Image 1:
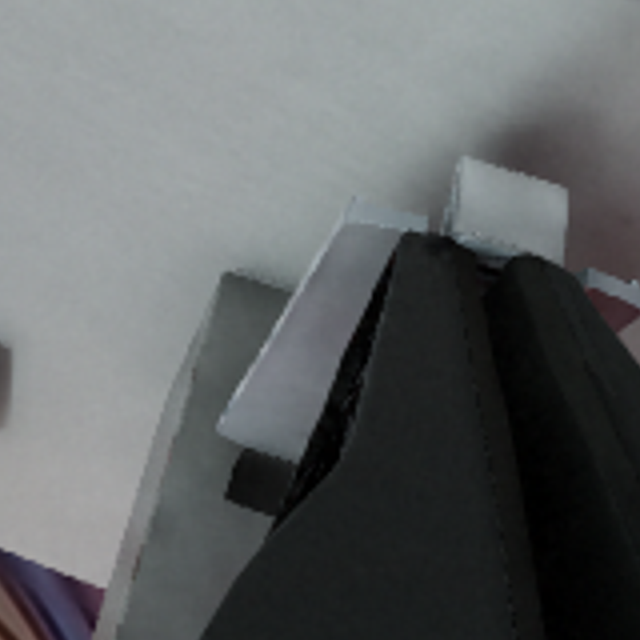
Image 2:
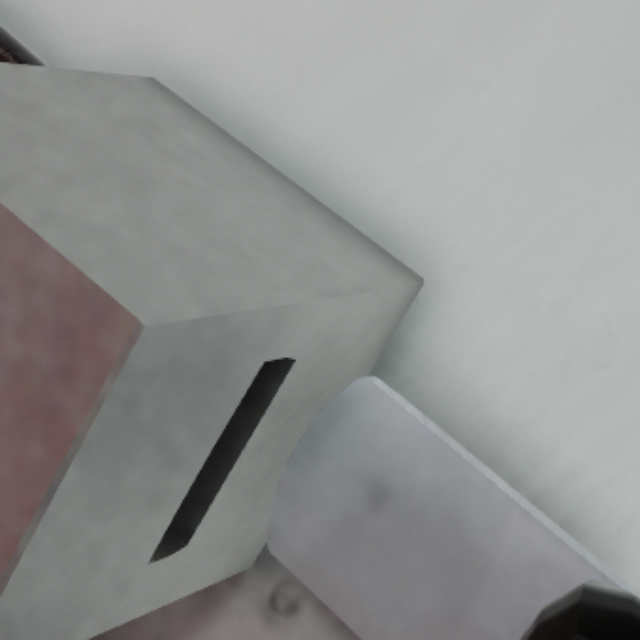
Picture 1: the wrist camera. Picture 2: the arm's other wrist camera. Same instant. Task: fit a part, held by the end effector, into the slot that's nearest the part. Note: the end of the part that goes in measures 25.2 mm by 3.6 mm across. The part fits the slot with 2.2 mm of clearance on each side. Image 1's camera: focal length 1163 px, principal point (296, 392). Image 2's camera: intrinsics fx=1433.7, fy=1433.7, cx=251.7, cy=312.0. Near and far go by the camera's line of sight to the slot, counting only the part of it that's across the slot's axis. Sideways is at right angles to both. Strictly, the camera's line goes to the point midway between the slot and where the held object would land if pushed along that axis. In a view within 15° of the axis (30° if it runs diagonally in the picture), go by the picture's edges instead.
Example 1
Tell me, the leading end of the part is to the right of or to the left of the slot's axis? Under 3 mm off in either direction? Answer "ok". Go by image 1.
left
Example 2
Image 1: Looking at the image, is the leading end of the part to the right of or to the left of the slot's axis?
left
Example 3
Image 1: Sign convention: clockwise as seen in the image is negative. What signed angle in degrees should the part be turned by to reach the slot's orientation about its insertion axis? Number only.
-3
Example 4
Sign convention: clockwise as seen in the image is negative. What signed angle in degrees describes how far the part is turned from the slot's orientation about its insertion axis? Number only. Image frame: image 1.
3
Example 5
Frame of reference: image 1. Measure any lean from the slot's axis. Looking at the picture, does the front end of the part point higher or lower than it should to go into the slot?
higher
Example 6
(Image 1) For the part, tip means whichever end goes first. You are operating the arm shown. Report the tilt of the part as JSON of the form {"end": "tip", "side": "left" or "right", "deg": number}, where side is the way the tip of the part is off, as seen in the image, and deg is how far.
{"end": "tip", "side": "right", "deg": 2}
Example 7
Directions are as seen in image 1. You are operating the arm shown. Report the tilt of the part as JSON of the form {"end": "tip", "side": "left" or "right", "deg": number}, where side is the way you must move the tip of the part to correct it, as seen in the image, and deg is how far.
{"end": "tip", "side": "left", "deg": 2}
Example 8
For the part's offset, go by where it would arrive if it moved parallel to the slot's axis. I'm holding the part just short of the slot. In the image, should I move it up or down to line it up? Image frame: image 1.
down
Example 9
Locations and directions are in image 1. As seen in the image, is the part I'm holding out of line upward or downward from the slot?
upward
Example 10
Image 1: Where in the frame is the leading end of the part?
(309, 458)
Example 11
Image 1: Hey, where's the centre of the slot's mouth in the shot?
(338, 508)
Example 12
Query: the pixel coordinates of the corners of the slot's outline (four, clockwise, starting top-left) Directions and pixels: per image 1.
(238, 445), (448, 513), (438, 570), (223, 502)
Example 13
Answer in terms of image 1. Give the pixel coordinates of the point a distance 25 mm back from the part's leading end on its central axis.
(367, 396)
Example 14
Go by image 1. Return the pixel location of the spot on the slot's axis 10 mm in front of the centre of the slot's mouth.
(363, 484)
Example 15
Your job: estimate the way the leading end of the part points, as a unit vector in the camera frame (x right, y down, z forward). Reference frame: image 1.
[-0.23, 0.31, 0.92]
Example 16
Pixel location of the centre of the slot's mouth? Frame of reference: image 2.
(221, 461)
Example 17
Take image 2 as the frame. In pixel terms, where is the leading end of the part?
(300, 447)
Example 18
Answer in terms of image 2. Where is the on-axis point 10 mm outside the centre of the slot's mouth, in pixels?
(284, 516)
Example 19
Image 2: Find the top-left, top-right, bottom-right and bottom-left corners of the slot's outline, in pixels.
(262, 362), (299, 354), (184, 550), (145, 565)
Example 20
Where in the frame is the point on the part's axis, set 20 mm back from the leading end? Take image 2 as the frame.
(431, 561)
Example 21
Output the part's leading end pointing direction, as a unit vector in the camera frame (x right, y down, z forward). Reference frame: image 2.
[-0.68, -0.57, 0.46]
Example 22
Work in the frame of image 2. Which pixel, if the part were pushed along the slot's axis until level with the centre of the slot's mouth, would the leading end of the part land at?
(259, 413)
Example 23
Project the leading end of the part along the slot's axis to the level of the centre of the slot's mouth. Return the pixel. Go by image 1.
(296, 473)
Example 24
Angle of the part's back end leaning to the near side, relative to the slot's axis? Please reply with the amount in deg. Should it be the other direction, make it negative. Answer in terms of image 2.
4
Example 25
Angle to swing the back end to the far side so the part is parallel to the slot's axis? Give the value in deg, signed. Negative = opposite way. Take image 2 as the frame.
4
